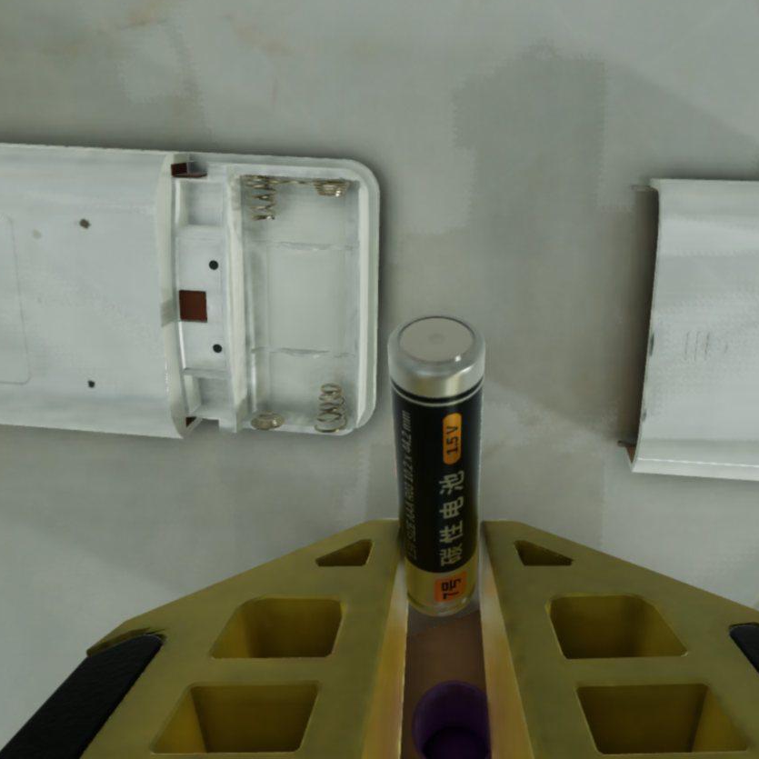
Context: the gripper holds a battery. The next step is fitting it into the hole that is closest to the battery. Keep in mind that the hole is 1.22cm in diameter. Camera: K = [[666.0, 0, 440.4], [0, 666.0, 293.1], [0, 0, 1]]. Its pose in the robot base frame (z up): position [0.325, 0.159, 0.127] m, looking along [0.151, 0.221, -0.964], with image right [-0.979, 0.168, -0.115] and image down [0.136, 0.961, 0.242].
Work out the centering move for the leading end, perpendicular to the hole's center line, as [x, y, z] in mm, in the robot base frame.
[-2.3, 3.1, 6.8]
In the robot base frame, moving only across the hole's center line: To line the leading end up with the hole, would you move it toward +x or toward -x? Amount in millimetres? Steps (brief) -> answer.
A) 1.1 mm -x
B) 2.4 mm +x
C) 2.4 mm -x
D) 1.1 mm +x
Move to the right ≈ 2.0 mm, along [-0.98, 0.15, -0.12]
Move away from the viewer ≈ -7.6 mm, along [0.06, -0.37, -0.93]
x: 2.0 × -0.98 + -7.6 × 0.06 = -2.4 mm
Answer: C
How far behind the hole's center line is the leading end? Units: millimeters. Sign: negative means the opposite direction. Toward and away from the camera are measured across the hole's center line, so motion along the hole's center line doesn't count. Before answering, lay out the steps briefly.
Leading end at [439, 588], hole at [455, 726]
Gap along the axis ≈ 24.6 mm
Pushed straight in, it lands at [441, 674]
Its miss has a component of 51.8 px away from the viewer
Scale that way ≈ 6.8 px/mm
Offset = 51.8 / 6.8 = 7.6 mm
Answer: 7.6
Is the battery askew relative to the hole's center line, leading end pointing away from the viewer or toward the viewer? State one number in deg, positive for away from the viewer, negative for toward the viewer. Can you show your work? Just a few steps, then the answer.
Leading end at [439, 588]
30 mm back along its center line: [437, 438]
If it were straight, that would be at [435, 441]
The difference has a component of 3.2 px away from the viewer
At about 6.49 px/mm, that's 3.2 / 6.49 = 0.5 mm
Its back end leans asin(0.5 / 30) = 1° that way, so its leading end points toward the viewer
Answer: -1
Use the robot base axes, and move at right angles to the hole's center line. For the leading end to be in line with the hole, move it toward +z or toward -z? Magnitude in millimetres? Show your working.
Move to the right ≈ 2.0 mm, along [-0.98, 0.15, -0.12]
Move away from the viewer ≈ -7.6 mm, along [0.06, -0.37, -0.93]
z: 2.0 × -0.12 + -7.6 × -0.93 = 6.8 mm
Answer: 6.8 mm +z
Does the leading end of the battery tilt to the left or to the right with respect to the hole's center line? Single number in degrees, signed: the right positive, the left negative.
0
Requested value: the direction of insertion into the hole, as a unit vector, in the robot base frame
[0.18, 0.92, -0.35]
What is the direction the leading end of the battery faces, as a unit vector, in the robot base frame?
[0.19, 0.92, -0.34]
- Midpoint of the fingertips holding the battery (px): [439, 542]
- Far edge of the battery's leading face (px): [439, 557]
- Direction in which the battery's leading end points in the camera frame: [0.01, 0.83, 0.56]
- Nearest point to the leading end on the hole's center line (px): [454, 642]
